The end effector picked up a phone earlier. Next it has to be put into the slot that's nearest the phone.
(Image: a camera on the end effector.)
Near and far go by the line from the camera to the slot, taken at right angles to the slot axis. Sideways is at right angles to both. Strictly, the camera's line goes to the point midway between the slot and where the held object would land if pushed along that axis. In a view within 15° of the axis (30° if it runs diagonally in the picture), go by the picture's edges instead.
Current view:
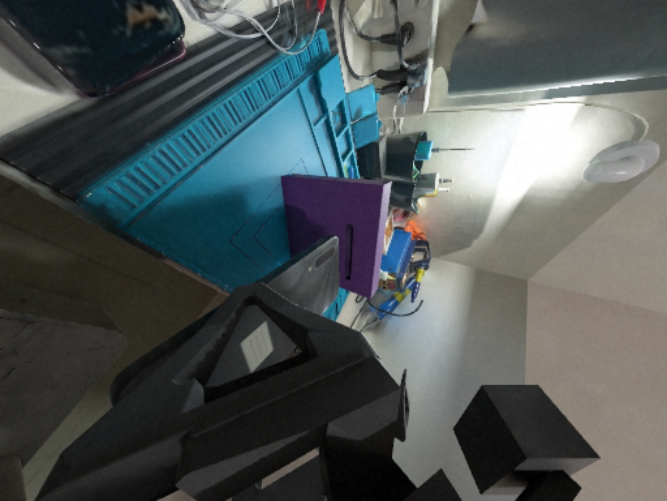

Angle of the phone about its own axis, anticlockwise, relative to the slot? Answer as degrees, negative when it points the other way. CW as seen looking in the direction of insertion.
1
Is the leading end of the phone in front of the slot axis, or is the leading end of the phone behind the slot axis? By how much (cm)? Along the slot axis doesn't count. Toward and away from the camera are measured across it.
0.8 cm in front
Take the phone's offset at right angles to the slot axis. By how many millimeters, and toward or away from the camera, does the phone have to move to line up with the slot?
8 mm away from the camera.
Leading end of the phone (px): (336, 265)
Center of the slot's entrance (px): (348, 254)
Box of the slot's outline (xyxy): [344, 223, 353, 281]
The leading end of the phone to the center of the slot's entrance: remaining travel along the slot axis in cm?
Unclear at this size: roughly 3.1 to 5.6 cm. A closer look would help.
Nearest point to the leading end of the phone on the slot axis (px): (332, 269)
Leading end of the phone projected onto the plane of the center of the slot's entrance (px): (352, 250)
